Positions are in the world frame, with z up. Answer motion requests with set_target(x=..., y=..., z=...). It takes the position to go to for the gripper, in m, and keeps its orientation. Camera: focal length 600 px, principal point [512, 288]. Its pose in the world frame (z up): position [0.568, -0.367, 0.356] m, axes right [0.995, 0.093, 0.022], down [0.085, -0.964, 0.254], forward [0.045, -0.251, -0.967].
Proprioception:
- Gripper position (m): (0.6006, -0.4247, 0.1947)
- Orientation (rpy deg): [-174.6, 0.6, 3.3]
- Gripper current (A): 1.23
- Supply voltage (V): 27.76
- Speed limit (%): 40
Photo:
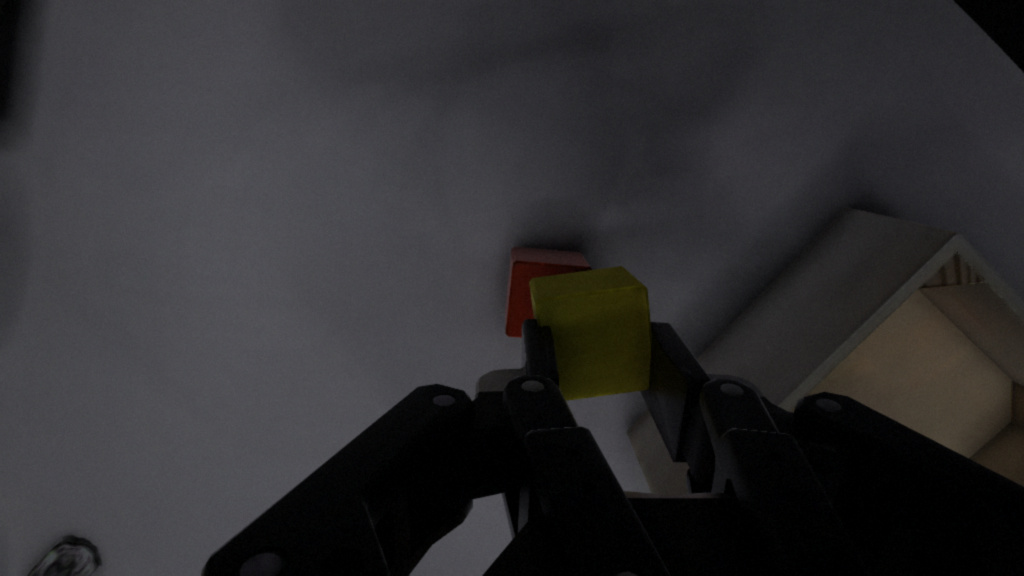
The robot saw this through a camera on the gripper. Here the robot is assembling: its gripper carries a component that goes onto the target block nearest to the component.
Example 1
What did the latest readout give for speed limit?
40%
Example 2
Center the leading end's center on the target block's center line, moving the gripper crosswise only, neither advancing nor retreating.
set_target(x=0.5931, y=-0.4295, z=0.1947)
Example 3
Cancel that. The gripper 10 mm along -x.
set_target(x=0.5906, y=-0.4247, z=0.1947)
